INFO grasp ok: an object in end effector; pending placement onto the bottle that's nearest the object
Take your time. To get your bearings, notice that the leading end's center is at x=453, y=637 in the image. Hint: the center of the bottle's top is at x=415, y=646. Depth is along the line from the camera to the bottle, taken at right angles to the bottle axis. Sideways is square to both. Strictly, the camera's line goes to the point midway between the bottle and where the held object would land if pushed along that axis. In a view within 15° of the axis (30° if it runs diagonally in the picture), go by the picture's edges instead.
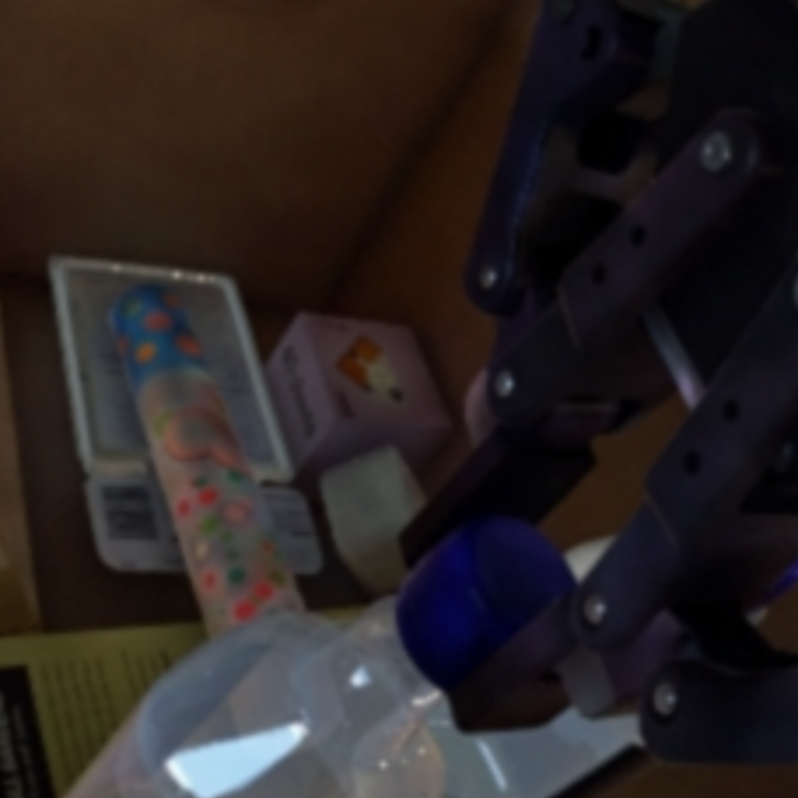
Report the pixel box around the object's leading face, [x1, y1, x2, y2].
[392, 572, 510, 706]

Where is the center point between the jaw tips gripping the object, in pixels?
x=468, y=633

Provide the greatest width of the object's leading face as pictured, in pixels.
151 px

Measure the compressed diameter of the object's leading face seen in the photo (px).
96 px

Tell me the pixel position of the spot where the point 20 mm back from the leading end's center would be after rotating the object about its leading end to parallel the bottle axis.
x=512, y=582

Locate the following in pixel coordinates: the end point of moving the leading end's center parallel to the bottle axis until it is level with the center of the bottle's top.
x=442, y=648

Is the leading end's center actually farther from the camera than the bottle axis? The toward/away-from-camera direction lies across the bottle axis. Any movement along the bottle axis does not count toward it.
Yes

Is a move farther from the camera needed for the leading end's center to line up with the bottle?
No

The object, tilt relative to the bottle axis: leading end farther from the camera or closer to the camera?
Closer

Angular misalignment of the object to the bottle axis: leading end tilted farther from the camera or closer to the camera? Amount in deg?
Closer, 7 degrees

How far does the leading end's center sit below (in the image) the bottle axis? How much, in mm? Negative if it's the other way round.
3.6

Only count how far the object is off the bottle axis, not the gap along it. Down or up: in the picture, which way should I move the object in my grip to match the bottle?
up
